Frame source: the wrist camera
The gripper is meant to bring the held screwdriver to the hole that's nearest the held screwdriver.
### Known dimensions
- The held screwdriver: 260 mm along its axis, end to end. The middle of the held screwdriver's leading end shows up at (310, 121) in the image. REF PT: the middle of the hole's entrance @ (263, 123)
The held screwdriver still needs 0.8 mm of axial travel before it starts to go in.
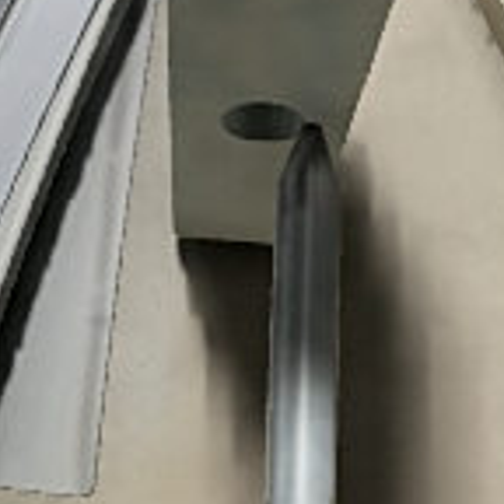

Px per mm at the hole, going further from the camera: 3.6
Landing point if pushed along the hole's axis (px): (311, 116)
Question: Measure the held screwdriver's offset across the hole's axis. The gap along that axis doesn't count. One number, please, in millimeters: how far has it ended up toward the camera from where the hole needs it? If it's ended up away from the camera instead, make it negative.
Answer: +3 mm
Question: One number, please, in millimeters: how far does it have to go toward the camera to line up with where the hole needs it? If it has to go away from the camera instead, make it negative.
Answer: -3 mm
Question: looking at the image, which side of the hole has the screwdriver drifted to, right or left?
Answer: right
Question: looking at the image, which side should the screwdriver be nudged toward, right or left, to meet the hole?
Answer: left
